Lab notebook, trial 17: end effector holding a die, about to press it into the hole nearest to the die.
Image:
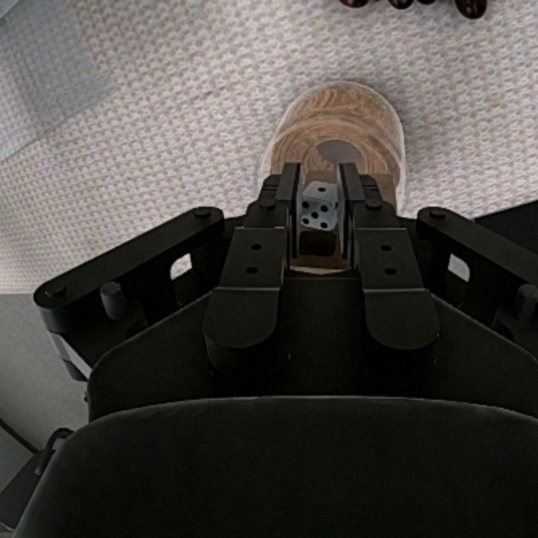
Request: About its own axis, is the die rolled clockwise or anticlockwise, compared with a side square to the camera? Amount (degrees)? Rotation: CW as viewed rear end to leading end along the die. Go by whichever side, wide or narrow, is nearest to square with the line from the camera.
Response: 20° clockwise
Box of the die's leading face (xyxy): [298, 208, 343, 234]

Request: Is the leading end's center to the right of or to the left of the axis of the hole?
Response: Right
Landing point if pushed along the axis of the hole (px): (321, 229)

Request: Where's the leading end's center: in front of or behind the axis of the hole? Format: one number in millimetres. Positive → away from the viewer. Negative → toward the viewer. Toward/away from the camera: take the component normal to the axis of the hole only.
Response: 9.6

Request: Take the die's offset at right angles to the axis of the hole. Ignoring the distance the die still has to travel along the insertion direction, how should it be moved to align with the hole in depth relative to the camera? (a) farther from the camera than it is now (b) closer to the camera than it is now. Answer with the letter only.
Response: b
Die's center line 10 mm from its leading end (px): (321, 200)
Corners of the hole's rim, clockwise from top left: (299, 230), (337, 232), (333, 256), (293, 253)

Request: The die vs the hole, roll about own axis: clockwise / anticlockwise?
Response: Clockwise
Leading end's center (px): (321, 220)
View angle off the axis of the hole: 52°

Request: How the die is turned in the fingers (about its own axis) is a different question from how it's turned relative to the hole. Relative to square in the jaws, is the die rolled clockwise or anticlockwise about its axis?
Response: Clockwise
